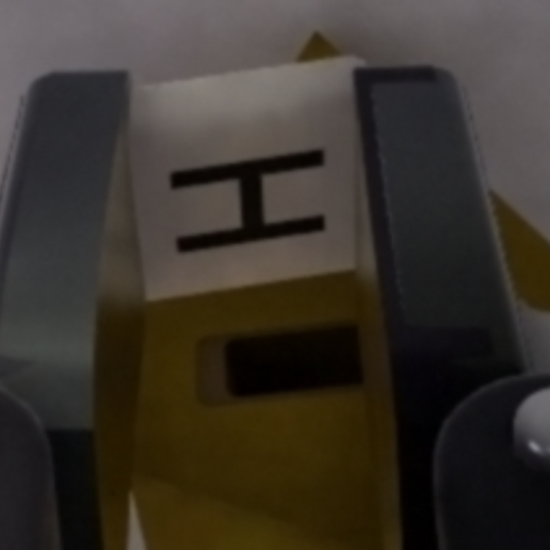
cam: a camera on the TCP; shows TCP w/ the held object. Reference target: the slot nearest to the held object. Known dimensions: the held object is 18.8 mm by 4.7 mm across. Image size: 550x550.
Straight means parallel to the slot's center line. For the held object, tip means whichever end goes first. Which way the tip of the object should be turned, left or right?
It should be turned to the right.
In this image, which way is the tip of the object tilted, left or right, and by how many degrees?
Left, 5.2 degrees
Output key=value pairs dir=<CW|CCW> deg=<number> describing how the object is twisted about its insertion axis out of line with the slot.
dir=CCW deg=8.0
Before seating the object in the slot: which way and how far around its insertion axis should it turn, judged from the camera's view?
clockwise 8.0°
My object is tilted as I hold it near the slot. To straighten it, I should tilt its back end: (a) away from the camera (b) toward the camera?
a
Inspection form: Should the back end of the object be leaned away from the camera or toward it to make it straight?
The back end should be leaned 12.4° away from the camera.
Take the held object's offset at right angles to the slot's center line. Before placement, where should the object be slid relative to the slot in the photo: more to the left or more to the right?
It should be slid more to the right.
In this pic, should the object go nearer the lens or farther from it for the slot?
Farther
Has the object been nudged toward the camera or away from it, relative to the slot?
Toward it
